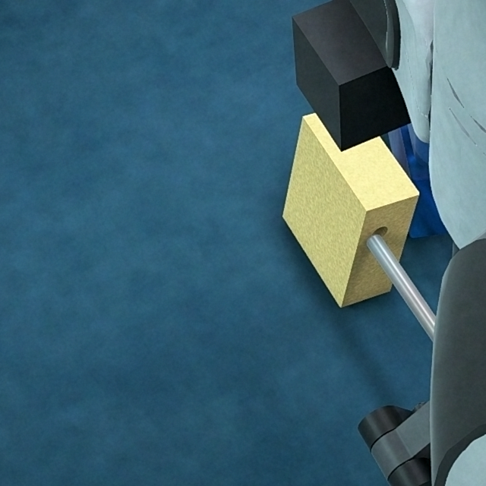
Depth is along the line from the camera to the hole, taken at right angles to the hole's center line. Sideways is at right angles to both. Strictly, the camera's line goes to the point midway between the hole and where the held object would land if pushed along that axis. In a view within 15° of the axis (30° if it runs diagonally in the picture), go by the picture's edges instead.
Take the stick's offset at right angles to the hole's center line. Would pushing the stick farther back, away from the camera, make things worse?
No
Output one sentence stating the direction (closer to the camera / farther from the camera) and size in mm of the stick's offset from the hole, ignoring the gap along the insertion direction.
The stick is 2.4 mm closer to the camera.
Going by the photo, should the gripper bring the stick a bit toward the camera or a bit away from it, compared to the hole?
A bit away from the camera, 2.4 mm.
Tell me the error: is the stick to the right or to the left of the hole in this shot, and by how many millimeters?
To the left, 3.2 millimeters
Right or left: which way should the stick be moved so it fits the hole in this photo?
right
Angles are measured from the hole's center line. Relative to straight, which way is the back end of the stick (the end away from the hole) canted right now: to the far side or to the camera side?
Camera side
